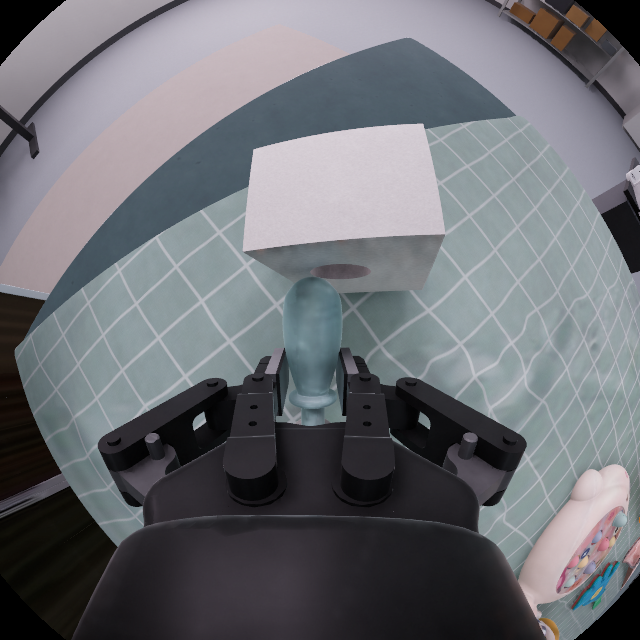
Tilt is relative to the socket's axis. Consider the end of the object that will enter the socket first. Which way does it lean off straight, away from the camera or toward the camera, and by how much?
Toward the camera, 9°
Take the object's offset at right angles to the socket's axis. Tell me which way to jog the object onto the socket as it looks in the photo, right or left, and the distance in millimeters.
Right, 15 millimeters
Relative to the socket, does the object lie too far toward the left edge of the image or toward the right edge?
It lies too far toward the left edge.
